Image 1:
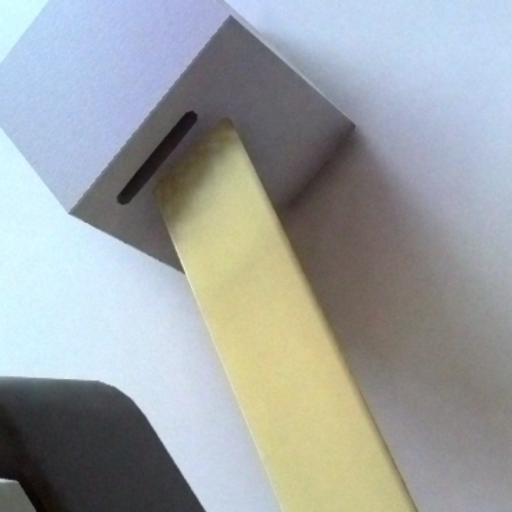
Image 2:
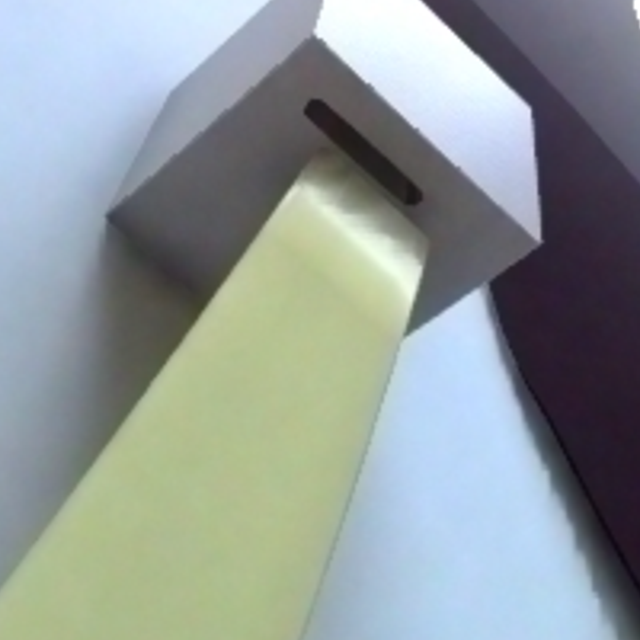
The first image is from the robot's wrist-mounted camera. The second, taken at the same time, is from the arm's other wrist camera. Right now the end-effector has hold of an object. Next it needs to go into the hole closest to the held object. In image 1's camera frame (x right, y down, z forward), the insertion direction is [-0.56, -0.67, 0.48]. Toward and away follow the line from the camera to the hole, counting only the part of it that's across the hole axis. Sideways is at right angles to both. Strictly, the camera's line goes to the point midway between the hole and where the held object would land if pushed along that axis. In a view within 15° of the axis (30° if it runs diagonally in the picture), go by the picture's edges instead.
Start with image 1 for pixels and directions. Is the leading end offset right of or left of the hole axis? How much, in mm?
right, 6 mm

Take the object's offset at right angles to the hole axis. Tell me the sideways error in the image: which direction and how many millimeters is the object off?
Right, 6 mm

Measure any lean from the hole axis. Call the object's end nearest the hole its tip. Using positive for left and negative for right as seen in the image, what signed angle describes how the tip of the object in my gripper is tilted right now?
-13°

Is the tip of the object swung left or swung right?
It's swung right.

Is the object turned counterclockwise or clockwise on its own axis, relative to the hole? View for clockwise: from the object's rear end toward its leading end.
counterclockwise

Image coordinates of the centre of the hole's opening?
(156,158)

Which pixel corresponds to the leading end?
(190,156)

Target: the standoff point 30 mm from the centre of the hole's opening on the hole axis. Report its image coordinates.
(223,234)

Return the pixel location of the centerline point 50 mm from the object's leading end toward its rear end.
(260,314)

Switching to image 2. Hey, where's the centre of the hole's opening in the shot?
(364,153)

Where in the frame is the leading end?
(373,199)

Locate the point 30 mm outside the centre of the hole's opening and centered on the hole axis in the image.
(345,256)

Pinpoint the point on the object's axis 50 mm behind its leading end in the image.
(310,332)

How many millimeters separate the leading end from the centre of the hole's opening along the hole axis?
5 mm

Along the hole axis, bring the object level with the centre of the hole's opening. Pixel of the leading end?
(376,184)

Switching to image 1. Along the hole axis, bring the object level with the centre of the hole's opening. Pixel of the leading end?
(180,144)

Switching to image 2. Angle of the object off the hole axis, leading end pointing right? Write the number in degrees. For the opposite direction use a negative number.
6

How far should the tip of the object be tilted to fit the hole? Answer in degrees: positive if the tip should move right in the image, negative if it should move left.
-6°
